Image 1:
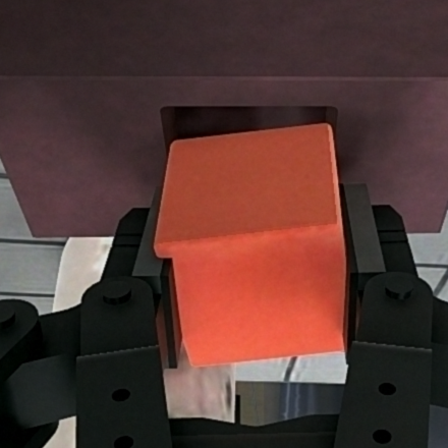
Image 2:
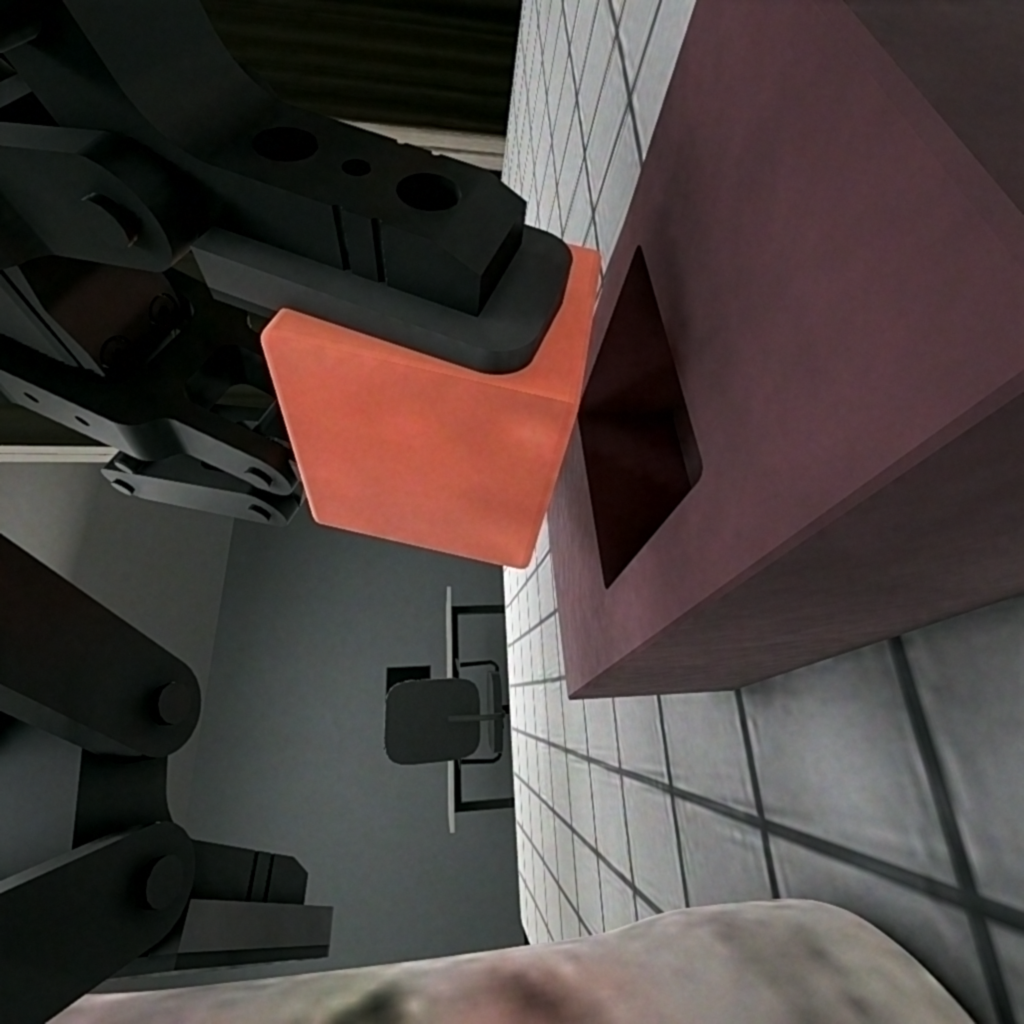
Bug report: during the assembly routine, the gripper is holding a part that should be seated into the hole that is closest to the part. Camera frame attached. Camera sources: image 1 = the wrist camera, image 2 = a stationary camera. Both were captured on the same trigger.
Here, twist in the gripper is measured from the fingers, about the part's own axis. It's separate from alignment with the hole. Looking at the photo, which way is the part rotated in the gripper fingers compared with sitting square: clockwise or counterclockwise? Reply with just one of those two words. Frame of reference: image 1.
counterclockwise

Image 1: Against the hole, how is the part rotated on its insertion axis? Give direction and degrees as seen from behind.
Anticlockwise 9°

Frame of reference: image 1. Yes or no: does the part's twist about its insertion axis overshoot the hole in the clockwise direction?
No

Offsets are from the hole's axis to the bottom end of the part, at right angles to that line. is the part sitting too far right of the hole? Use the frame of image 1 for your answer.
yes

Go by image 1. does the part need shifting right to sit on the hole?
no

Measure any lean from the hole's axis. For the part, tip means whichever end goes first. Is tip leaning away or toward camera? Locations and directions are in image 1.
away

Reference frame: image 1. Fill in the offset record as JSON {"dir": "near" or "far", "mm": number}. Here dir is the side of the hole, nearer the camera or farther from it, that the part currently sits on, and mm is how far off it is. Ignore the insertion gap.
{"dir": "near", "mm": 0.6}
